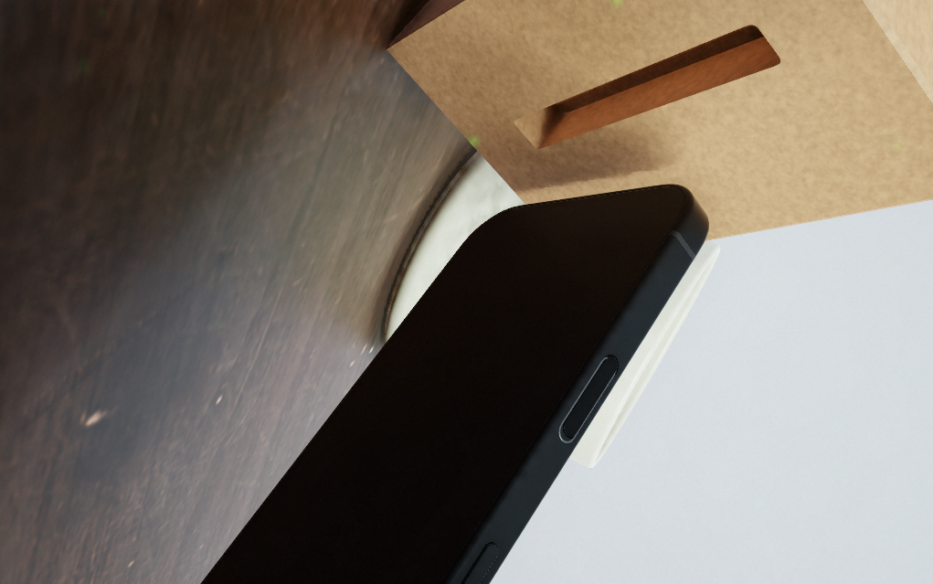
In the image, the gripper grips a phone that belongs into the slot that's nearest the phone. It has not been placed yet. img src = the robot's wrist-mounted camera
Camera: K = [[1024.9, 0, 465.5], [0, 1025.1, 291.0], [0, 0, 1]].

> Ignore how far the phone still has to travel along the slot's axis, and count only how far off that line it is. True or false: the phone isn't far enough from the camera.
False
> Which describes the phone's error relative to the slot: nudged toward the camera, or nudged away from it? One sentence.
It's nudged away from the camera.
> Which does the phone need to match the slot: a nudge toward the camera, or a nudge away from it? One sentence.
It needs a nudge toward the camera.
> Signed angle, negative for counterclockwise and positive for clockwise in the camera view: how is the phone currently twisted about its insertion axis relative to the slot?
5°
